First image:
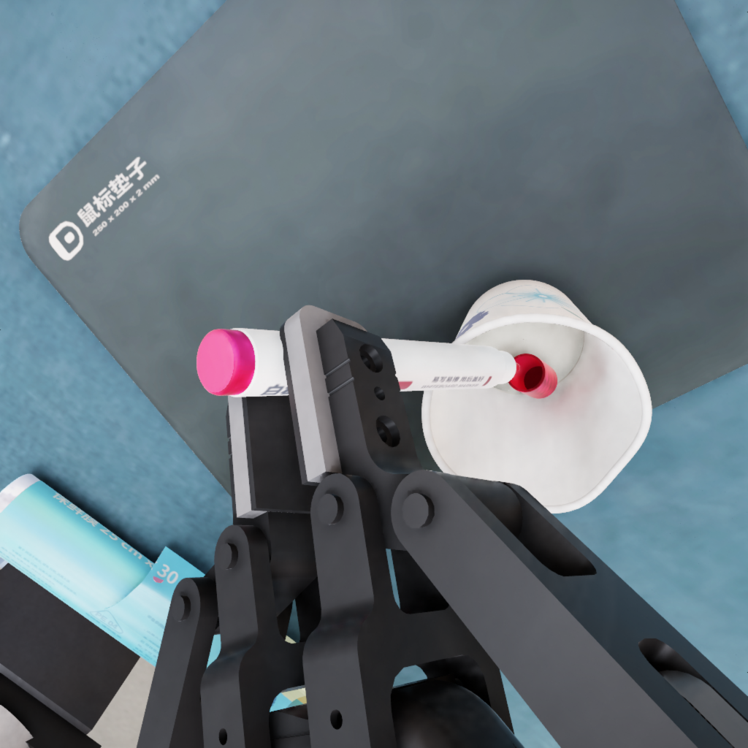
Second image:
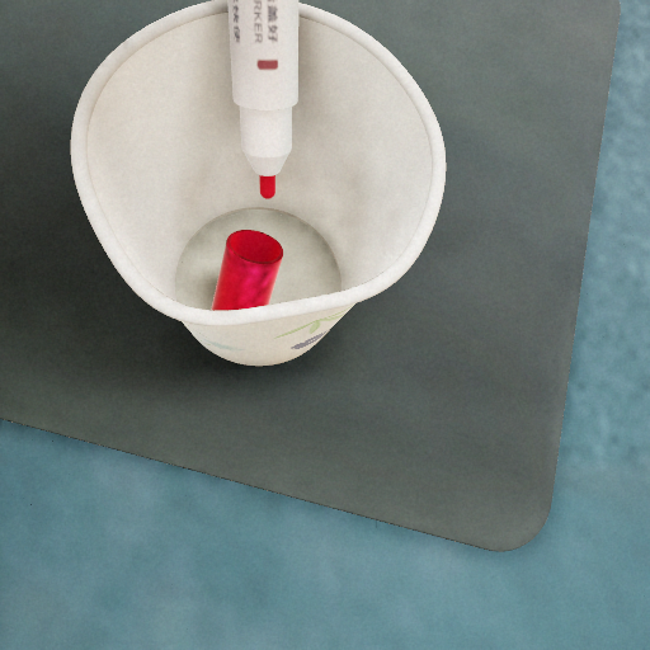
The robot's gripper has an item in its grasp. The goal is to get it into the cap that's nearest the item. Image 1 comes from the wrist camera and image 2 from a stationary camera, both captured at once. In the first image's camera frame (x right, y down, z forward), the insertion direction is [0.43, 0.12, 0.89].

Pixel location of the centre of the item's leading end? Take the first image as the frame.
[516, 367]

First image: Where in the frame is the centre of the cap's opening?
[525, 372]

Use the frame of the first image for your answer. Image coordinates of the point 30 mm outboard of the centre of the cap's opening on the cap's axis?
[507, 362]

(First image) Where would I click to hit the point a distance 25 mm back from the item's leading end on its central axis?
[485, 367]

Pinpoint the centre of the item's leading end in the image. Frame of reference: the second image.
[267, 197]

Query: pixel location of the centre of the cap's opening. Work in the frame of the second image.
[255, 246]

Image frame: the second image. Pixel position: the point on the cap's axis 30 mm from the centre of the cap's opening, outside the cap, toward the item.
[282, 143]

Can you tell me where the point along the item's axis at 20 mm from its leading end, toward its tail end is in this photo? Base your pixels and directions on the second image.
[266, 118]

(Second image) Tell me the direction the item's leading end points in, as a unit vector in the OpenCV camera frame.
[-0.04, 0.78, 0.63]

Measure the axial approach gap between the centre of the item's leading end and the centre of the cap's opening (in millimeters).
15.1 mm

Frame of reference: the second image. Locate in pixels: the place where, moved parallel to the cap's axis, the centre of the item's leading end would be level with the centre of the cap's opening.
[255, 245]

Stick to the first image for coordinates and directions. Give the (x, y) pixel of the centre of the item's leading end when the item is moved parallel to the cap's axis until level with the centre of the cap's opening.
[524, 372]

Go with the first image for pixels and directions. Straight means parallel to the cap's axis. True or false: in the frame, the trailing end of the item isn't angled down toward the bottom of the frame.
False

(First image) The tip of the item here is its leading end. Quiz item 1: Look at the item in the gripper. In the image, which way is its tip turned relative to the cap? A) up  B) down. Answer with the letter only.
A

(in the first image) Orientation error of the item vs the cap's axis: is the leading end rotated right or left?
right
